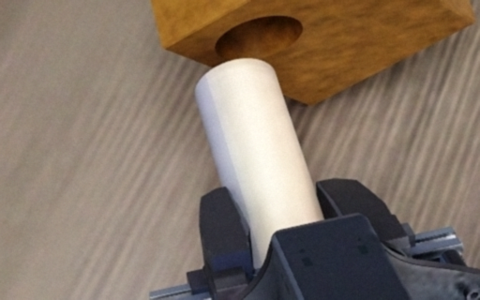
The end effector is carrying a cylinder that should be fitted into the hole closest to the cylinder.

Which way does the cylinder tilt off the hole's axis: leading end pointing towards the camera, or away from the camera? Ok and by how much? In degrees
9° away

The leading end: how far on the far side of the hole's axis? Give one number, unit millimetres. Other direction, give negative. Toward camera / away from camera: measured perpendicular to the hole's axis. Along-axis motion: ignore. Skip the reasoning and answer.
2.9

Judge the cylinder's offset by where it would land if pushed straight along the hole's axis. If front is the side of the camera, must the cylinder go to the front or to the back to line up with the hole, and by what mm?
To the front, 2.9 mm.
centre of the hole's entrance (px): (259, 38)
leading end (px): (234, 83)
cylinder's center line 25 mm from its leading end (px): (252, 141)
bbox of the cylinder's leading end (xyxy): [193, 56, 274, 108]
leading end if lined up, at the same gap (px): (267, 70)
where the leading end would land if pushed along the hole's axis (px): (226, 51)
